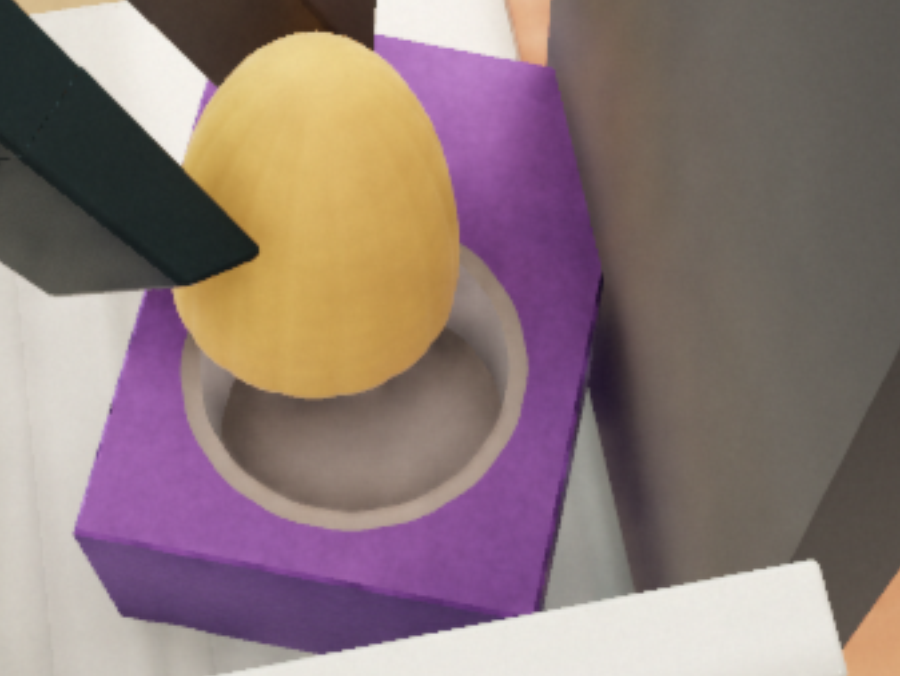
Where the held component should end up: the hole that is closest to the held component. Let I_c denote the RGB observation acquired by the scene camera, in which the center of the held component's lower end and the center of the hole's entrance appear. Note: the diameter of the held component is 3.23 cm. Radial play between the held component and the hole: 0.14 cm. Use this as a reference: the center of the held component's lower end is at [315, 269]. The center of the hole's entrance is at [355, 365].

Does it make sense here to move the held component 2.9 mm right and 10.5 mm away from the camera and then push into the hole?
No. That move goes the wrong way. Swing the held component's back end 4.4° left, pivoting on its bottom. Shift the held component 2.9 mm right and 10.5 mm toward the camera. Then slide it straight in.
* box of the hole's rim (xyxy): [199, 227, 509, 512]
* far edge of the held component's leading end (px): [297, 145]
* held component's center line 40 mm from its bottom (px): [318, 85]
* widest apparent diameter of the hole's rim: 309 px
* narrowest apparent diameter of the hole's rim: 282 px
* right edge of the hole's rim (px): [507, 344]
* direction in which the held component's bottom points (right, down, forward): [-0.14, 0.39, 0.91]
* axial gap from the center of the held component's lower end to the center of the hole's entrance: 4.8 mm
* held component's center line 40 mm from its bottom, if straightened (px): [287, 93]
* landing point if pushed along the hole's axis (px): [318, 286]
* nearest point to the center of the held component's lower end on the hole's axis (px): [353, 349]
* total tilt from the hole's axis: 4.5°
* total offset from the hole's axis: 10.9 mm
